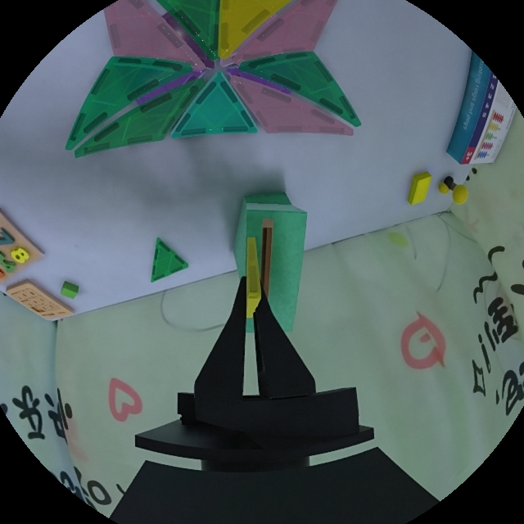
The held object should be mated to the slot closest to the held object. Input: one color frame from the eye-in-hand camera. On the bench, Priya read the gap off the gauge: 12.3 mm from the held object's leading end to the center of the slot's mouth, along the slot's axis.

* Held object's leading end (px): [249, 280]
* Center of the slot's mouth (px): [265, 270]
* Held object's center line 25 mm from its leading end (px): [250, 299]
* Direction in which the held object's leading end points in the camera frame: [-0.06, -0.42, 0.90]
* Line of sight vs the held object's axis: 30 degrees
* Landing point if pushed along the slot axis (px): [249, 274]
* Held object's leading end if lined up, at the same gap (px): [266, 277]
